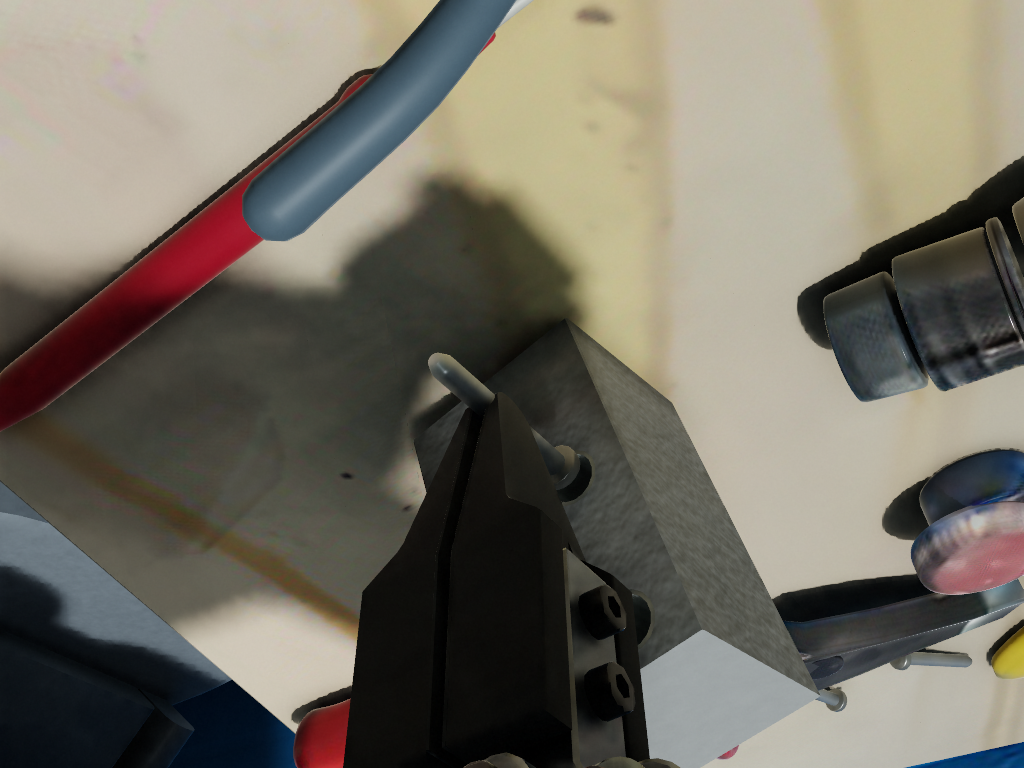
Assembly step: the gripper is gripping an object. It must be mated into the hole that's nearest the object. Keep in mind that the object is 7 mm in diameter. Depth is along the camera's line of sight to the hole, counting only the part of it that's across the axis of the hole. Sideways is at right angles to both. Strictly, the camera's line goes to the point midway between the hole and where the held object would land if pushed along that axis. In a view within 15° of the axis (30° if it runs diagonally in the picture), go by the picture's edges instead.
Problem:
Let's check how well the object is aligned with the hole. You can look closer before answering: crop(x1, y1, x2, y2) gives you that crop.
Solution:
crop(420, 380, 640, 600)
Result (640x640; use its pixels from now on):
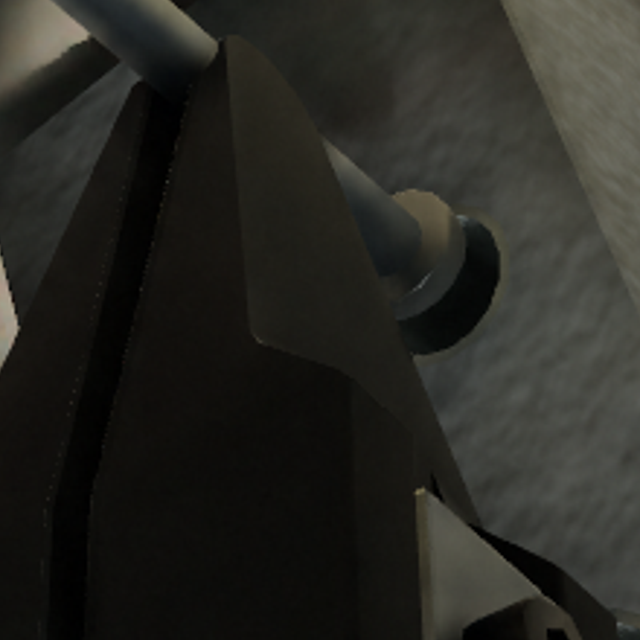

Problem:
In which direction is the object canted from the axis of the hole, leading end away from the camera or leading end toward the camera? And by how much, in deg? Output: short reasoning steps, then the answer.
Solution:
If it were straight, the object would be seen about 44° from end-on
It's seen about 49° from end-on
Its back end leans 49 - 44 = 5° away from the camera, so its leading end points toward the camera
Final answer: 5 degrees toward

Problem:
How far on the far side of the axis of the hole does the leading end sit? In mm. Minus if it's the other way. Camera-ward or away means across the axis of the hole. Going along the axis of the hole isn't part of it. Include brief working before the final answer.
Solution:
Leading end at (423, 273), hole at (438, 284)
Gap along the axis ≈ 2.2 mm
Pushed straight in, it lands at (447, 288)
Its miss has a component of 9.6 px toward the camera
Scale that way ≈ 13.46 px/mm
Offset = 9.6 / 13.46 = 0.7 mm
Final answer: -0.7

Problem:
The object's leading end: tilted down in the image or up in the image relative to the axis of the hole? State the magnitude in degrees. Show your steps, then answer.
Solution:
Leading end at (423, 273)
20 mm back along its center line: (193, 72)
If it were straight, that would be at (182, 117)
The difference has a component of 43.7 px up in the image
At about 20.35 px/mm, that's 43.7 / 20.35 = 2.1 mm
Its back end leans asin(2.1 / 20) = 6° that way, so its leading end points down in the image
Final answer: 6 degrees down

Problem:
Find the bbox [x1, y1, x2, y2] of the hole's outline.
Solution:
[378, 215, 499, 354]

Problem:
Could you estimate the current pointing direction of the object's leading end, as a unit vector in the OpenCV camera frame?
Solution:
[0.60, 0.54, 0.59]

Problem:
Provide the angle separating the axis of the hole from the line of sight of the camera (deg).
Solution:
44
